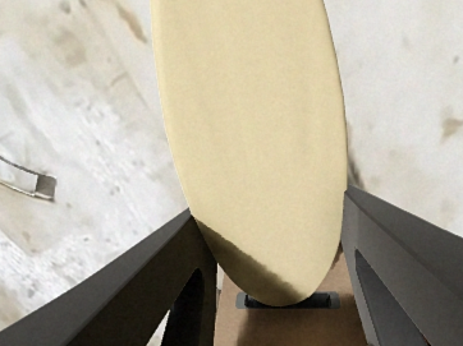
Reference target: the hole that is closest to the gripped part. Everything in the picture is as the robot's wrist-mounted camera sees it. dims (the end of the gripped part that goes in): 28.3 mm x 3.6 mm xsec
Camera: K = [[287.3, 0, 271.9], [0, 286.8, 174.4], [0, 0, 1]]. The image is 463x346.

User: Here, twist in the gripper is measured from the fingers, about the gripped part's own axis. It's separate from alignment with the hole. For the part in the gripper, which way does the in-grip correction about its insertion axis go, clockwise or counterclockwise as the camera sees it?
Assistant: clockwise
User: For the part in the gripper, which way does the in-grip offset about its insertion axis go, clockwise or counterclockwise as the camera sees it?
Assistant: counterclockwise
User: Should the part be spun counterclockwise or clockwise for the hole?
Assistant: Clockwise
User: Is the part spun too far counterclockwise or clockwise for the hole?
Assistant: Counterclockwise
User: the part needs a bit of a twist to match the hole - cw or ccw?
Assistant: cw
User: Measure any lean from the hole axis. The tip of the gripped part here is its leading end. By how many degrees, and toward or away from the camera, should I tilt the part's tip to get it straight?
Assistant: 7 degrees, toward the camera.
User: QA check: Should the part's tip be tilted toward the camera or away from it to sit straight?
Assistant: The tip should be tilted 7° toward the camera.
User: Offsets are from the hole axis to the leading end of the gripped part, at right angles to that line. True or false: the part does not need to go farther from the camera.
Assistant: False
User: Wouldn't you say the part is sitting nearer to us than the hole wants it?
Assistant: Yes
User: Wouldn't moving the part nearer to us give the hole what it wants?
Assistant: No
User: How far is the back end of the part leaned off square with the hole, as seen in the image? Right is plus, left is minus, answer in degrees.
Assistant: -4°
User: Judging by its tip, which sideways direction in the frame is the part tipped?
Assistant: Right
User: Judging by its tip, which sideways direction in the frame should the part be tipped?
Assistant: Left
